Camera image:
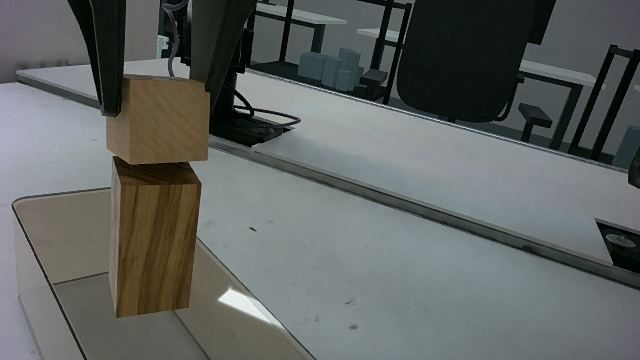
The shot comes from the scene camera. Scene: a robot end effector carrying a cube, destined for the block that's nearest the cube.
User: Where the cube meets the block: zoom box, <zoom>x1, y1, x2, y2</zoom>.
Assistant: <zoom>80, 20, 250, 190</zoom>
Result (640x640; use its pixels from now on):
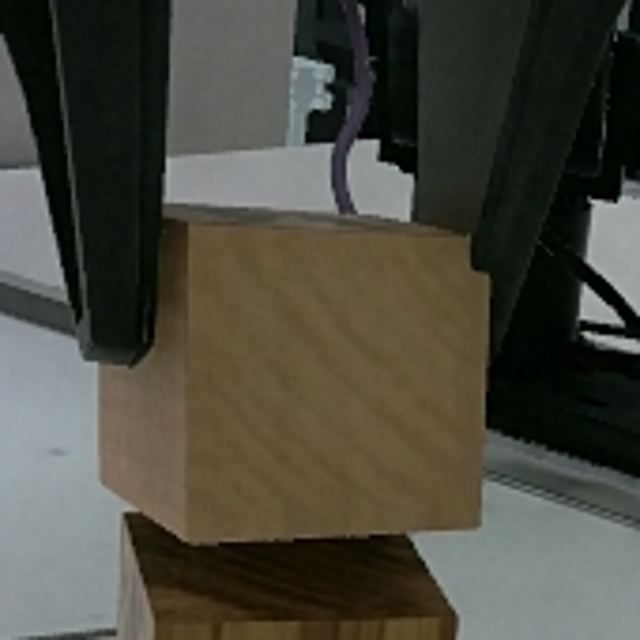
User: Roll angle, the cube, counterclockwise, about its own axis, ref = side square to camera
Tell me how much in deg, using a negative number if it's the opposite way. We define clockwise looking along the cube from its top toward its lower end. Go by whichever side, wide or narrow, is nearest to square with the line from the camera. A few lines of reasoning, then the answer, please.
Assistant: Across its lower end, its midline runs from [139, 513] to [423, 502]
Square to the camera, that would run from [134, 503] to [434, 512]
So it's rolled about 20° counterclockwise
Answer: 20
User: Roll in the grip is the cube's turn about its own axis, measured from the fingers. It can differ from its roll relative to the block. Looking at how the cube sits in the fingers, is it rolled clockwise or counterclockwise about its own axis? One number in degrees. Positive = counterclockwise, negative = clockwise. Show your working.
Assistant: Across its lower end, its midline runs from [139, 513] to [423, 502]
Square in the fingers, that would run from [134, 508] to [430, 506]
So it's rolled about 9° counterclockwise
Answer: 9
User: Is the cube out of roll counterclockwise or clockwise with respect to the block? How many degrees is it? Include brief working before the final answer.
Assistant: Across its lower end, its midline runs from [139, 513] to [423, 502]
Matched to the block, that would run from [134, 508] to [430, 507]
So it's rolled about 9° counterclockwise
Answer: counterclockwise, 9 deg
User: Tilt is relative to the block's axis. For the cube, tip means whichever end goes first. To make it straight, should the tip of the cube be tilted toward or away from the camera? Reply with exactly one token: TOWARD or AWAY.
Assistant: AWAY
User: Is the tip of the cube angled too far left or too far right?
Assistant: Too far right
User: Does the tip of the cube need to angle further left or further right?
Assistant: Further left
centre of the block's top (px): [286, 561]
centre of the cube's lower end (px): [288, 507]
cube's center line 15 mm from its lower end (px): [290, 363]
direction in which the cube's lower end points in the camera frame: [-0.09, 0.97, 0.23]
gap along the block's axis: 5.7 mm
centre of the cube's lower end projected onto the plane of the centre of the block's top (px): [284, 558]
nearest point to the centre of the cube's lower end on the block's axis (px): [290, 510]
